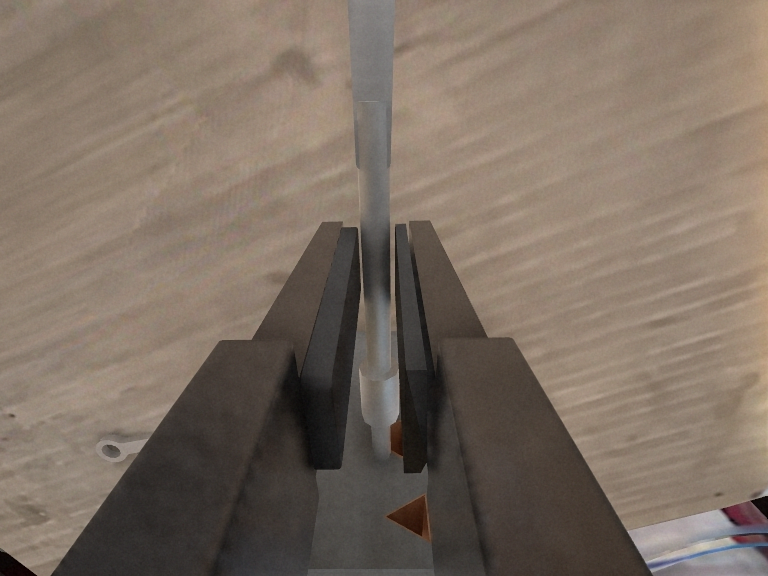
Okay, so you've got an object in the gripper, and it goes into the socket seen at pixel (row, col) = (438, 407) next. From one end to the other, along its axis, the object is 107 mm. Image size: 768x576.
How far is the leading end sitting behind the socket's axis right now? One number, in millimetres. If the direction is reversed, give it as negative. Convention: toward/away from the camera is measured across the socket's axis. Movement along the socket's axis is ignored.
-6.6

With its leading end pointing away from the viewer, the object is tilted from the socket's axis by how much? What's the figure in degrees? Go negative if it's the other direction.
6

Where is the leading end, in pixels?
(381, 452)

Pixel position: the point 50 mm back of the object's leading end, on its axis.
(377, 291)

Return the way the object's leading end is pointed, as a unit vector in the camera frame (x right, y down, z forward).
[0.01, 0.87, 0.50]

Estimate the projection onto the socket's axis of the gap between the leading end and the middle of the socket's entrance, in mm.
1.4 mm

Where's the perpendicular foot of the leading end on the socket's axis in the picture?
(407, 434)

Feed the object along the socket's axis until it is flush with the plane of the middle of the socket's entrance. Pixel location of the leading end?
(381, 456)

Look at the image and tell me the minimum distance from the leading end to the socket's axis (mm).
9.7 mm
